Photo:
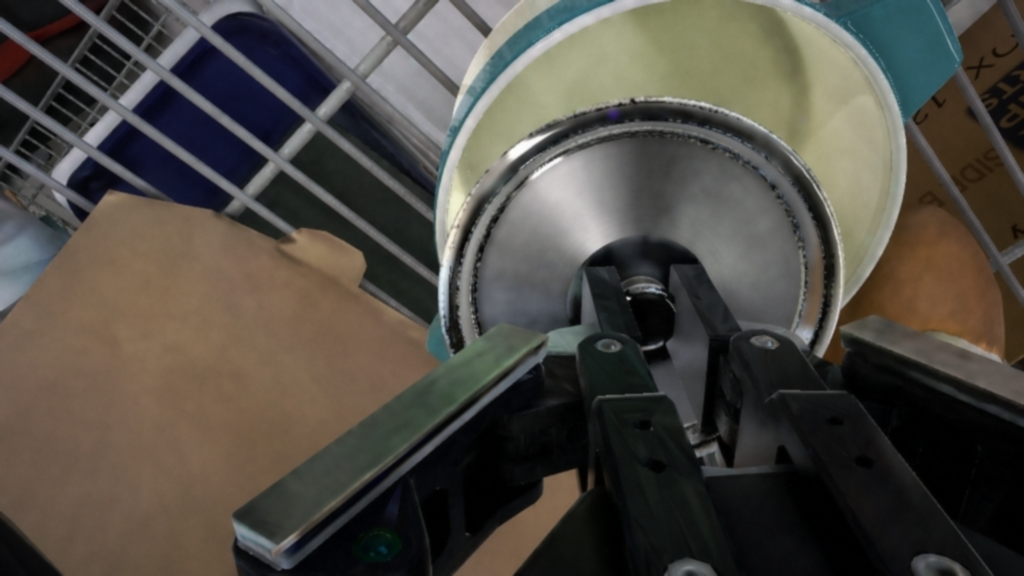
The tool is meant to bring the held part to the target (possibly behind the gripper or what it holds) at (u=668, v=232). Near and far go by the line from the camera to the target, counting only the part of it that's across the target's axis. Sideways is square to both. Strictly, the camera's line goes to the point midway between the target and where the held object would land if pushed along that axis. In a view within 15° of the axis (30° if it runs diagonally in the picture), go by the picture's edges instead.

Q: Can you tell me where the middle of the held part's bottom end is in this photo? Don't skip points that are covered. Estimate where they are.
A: [636, 296]
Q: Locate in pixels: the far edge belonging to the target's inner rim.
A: [720, 379]
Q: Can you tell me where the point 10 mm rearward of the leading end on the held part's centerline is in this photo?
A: [642, 313]
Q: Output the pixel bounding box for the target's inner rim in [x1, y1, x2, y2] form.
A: [444, 1, 897, 392]
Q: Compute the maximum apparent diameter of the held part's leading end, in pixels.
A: 347
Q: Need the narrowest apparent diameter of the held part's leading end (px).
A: 311
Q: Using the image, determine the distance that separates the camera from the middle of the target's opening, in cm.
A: 19.6 cm
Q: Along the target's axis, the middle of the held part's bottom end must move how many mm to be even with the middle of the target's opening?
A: 19.6 mm
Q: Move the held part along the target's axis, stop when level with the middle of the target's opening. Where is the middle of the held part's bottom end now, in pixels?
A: [622, 253]
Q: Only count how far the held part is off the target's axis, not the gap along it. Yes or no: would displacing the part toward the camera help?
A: Yes
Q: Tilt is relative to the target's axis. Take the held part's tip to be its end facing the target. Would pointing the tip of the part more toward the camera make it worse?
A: No
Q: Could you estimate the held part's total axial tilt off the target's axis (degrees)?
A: 14
